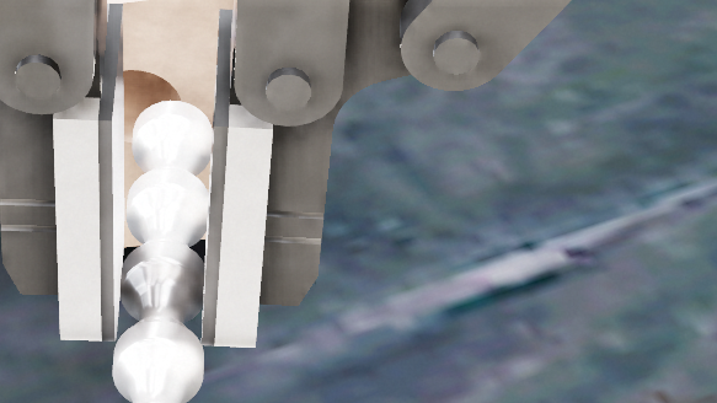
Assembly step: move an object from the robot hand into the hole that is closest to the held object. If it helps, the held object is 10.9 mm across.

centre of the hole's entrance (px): [135, 106]
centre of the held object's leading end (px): [173, 132]
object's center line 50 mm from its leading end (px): [158, 360]
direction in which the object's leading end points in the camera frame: [-0.02, -0.60, 0.80]
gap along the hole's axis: 12.8 mm
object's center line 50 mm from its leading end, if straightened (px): [150, 397]
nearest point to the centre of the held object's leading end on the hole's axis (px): [128, 166]
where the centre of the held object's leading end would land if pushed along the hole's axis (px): [178, 73]
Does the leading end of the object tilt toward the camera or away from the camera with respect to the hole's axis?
away
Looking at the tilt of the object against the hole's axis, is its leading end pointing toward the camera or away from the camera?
away
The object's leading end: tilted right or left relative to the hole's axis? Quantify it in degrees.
left, 1°
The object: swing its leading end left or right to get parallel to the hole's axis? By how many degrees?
right, 1°
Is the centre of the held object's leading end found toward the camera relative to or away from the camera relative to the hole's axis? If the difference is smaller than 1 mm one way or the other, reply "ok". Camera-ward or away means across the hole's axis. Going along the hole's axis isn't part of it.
toward
